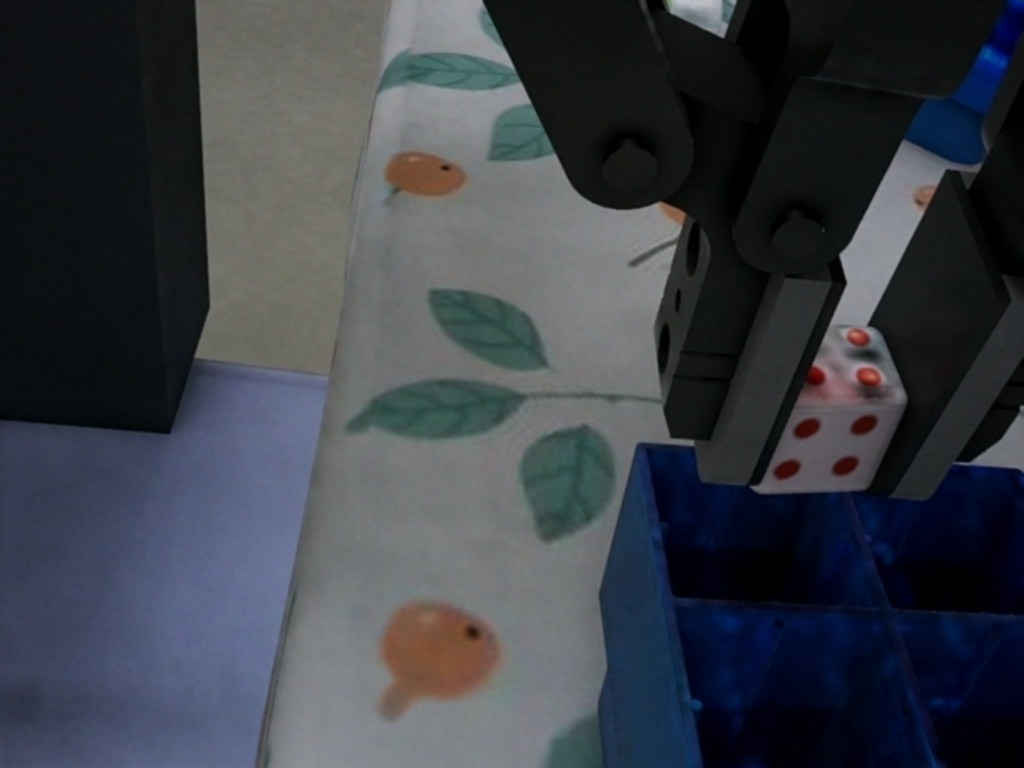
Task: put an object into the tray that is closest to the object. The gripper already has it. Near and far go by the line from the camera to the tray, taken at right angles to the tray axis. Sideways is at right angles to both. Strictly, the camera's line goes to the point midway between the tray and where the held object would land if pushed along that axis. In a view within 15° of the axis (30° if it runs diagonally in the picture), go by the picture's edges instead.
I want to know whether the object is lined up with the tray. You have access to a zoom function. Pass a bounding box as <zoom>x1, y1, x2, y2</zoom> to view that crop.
<zoom>534, 278, 1024, 768</zoom>
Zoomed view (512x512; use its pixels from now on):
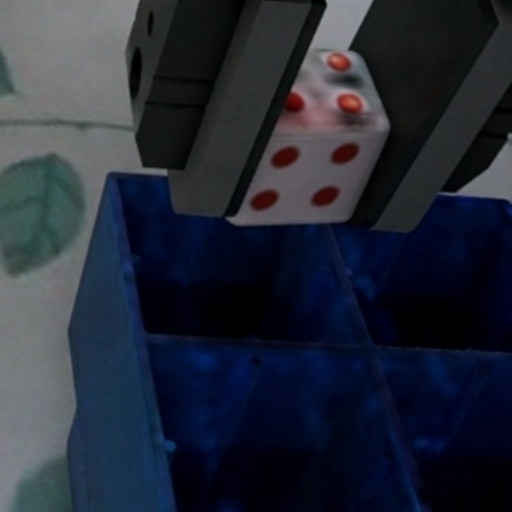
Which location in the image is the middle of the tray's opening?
(233, 256)
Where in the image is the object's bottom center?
(276, 185)
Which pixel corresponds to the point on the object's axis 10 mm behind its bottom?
(298, 126)
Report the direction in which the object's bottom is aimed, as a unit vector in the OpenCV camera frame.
[-0.13, 0.75, 0.65]
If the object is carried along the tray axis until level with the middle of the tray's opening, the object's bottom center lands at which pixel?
(240, 281)
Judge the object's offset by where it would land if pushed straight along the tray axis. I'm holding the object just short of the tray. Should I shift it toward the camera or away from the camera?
I should shift it away from the camera.
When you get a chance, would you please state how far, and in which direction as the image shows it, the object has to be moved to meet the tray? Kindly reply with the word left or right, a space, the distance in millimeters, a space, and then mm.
left 1.9 mm
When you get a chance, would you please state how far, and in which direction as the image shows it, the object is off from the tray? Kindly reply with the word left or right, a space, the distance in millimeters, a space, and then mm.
right 1.9 mm
